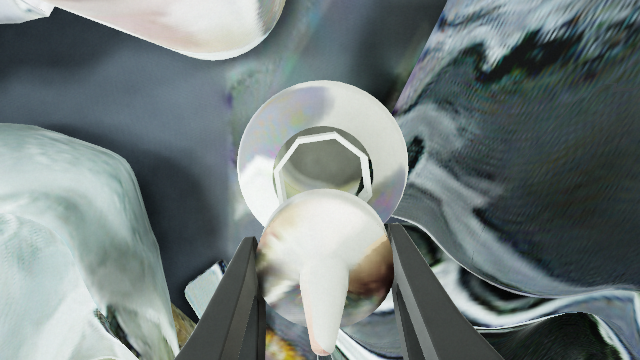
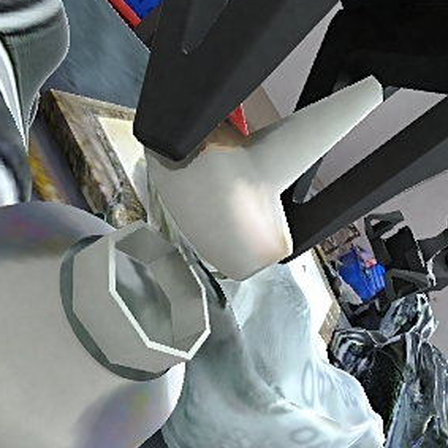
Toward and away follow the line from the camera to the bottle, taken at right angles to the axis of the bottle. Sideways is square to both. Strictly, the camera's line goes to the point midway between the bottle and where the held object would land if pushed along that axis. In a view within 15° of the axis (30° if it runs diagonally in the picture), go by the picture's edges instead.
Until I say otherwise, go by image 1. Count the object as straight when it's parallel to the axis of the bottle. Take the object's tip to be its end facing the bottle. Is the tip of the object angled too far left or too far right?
Too far right
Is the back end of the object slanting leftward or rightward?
It slants leftward.
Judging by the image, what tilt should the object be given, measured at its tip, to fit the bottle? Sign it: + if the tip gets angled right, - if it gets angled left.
-2°
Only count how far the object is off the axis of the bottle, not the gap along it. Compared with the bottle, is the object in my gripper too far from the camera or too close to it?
It's too far from the camera.
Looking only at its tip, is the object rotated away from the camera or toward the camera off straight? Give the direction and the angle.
Toward the camera, 7°
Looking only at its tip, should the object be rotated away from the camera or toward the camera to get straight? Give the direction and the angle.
Away from the camera, 7°
